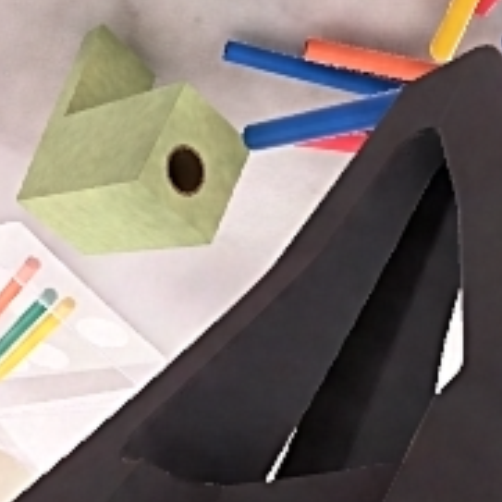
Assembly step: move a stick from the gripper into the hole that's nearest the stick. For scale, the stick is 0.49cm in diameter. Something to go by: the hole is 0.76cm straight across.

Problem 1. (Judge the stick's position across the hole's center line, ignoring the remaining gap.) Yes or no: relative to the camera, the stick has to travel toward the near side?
Yes
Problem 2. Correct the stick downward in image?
Yes
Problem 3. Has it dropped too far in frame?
No
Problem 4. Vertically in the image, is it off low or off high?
High
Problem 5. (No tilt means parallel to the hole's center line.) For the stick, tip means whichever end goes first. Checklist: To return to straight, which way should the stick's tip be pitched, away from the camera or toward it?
The tip should be pitched 12° toward the camera.
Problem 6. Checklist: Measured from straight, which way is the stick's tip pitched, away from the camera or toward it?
The tip is pitched 12° away from the camera.
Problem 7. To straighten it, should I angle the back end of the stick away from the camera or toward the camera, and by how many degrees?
Away from the camera, 12 degrees
